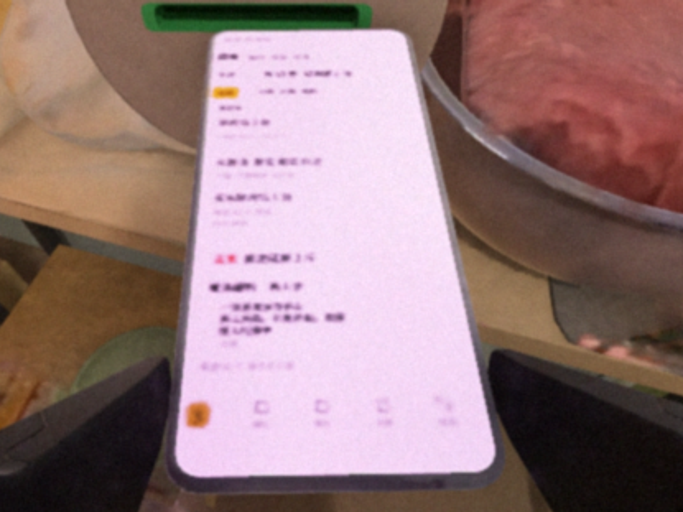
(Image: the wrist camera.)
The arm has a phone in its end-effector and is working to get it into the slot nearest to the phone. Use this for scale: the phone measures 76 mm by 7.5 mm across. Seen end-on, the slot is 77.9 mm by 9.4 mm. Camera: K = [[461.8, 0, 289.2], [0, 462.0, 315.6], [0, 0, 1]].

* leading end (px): (309, 36)
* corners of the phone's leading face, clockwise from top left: (217, 28), (401, 26), (397, 44), (220, 45)
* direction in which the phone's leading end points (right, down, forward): [-0.02, -0.89, 0.46]
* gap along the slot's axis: 6.3 mm
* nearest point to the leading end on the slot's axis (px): (256, 27)
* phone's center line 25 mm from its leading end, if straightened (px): (310, 76)
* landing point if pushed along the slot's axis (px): (309, 27)

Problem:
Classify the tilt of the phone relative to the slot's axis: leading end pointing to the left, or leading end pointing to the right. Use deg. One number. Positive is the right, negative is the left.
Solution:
-1

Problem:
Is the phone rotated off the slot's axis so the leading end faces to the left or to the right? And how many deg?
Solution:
left, 1 deg

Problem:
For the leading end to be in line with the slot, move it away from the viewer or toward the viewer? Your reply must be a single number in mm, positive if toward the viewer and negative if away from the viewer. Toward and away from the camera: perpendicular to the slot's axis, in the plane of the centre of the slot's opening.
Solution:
2.7

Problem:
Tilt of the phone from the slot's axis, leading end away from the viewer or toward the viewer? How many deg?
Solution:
toward, 2 deg
